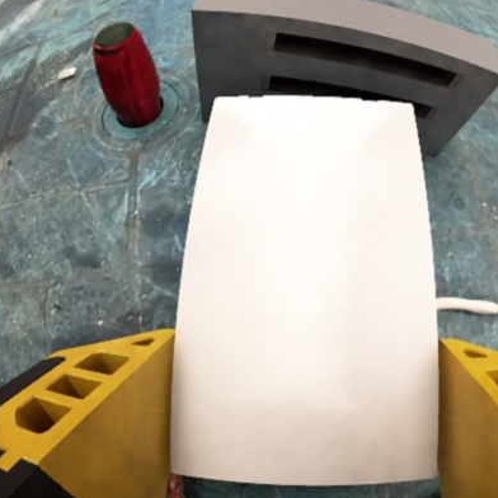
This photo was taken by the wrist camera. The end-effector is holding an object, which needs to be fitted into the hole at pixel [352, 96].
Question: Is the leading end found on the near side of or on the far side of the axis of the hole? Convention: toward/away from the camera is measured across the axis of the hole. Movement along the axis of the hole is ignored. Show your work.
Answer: Leading end at [313, 102], hole at [352, 96]
Gap along the axis ≈ 20.3 mm
Pushed straight in, it lands at [315, 66]
Its miss has a component of 29.0 px to the near side
Scale that way ≈ 1.67 px/mm
Offset = 29.0 / 1.67 = 17.4 mm
=> Near side
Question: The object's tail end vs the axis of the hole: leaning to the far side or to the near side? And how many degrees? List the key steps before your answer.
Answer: If it were straight, the object would be seen about 47° from end-on
It's seen about 46° from end-on
Its tail end leans 47 - 46 = 1° to the near side, so its leading end points to the far side
=> 1° to the near side
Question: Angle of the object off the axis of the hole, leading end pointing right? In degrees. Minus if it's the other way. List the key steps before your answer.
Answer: Leading end at [313, 102]
50 mm back along its center line: [309, 226]
If it were straight, that would be at [305, 228]
The difference has a component of 4.0 px right
At about 3.38 px/mm, that's 4.0 / 3.38 = 1.2 mm
Its tail end leans asin(1.2 / 50) = 1° that way, so its leading end points left
=> -1
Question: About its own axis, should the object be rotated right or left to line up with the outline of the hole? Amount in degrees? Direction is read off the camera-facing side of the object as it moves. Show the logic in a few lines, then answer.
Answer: Across its leading end, its midline runs from [217, 103] to [409, 108]
Matched to the hole, that would run from [215, 92] to [404, 118]
So it's rolled about 10° left
=> 10° right
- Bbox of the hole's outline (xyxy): [268, 76, 432, 116]
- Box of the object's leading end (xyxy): [214, 96, 412, 115]
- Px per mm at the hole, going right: 2.3
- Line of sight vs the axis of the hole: 46°
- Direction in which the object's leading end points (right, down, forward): [0.02, -0.95, 0.31]
